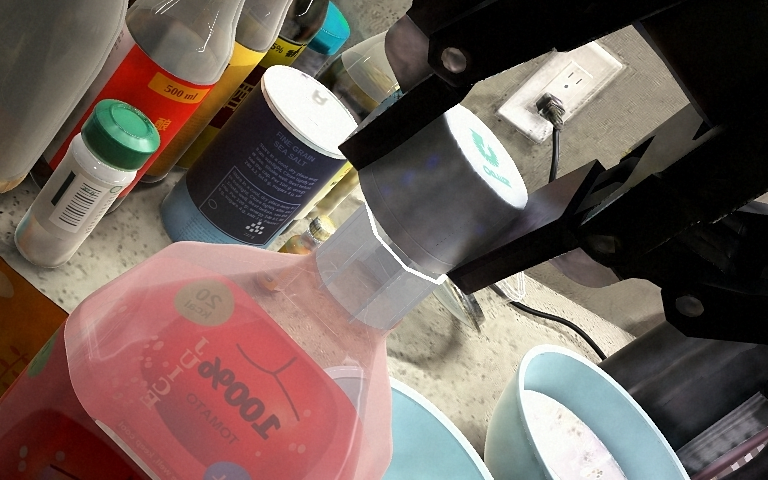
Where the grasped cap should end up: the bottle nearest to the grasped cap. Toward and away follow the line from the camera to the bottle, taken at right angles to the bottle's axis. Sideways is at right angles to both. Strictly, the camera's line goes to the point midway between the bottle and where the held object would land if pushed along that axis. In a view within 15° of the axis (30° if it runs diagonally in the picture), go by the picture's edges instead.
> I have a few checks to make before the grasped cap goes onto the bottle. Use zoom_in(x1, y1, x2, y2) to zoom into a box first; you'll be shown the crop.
zoom_in(260, 130, 510, 380)
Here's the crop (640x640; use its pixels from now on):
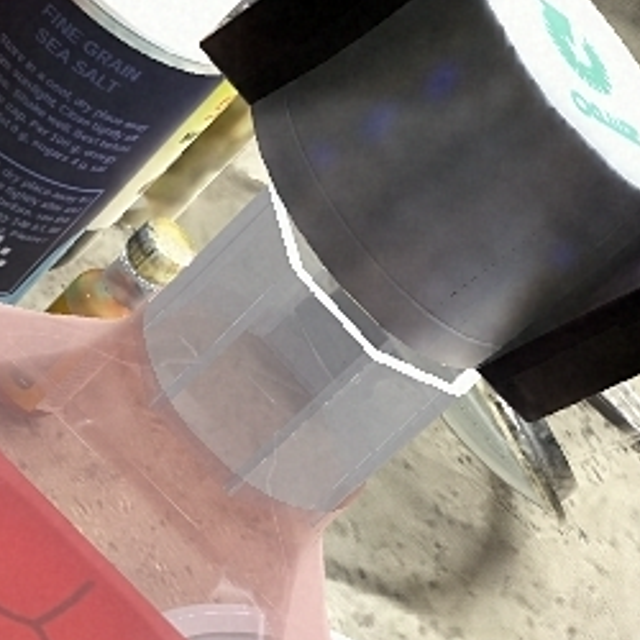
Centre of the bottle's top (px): [384, 275]
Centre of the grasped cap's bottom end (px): [377, 214]
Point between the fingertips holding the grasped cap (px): [409, 182]
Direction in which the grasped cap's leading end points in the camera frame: [-0.73, 0.54, 0.42]
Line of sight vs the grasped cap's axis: 67°
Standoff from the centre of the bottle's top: 4.7 mm
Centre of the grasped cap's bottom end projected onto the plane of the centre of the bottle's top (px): [343, 247]
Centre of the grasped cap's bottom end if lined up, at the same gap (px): [419, 243]
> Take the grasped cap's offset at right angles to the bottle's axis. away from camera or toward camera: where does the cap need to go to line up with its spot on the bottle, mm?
away from camera, 2.2 mm
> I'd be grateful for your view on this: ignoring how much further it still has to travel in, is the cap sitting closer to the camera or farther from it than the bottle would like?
closer
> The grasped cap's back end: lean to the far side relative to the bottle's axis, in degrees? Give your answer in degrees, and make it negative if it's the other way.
2
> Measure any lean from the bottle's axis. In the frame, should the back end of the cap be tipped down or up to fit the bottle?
up
